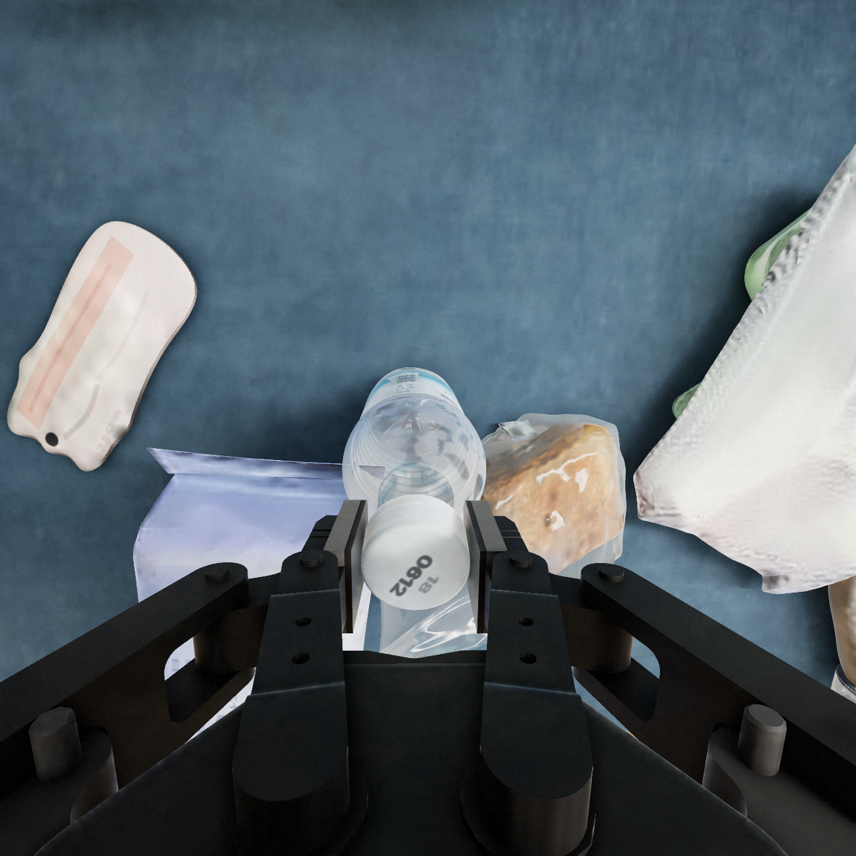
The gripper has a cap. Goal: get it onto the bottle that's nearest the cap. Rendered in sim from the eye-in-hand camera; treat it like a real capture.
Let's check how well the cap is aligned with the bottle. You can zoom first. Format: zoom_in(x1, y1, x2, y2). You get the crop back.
zoom_in(330, 460, 520, 650)
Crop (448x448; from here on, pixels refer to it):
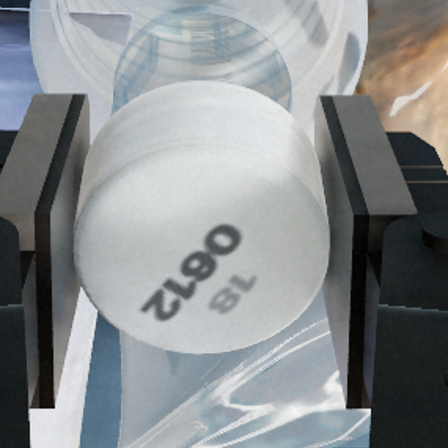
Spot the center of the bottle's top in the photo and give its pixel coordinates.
(203, 135)
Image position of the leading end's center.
(201, 178)
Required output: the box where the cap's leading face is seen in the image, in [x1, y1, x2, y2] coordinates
[83, 75, 318, 272]
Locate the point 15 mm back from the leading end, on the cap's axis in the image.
(201, 253)
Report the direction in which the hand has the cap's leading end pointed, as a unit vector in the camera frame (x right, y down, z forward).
[-0.02, -0.40, 0.92]
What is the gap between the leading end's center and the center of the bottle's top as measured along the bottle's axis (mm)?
6 mm
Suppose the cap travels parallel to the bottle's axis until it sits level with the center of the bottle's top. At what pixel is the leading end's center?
(201, 158)
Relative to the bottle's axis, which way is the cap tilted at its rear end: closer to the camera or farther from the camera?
farther
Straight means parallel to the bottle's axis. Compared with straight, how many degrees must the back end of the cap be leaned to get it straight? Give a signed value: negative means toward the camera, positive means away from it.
-9°
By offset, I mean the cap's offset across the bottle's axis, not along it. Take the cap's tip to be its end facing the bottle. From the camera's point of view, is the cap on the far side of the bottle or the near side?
The far side
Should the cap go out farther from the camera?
No
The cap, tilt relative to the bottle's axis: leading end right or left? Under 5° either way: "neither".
neither
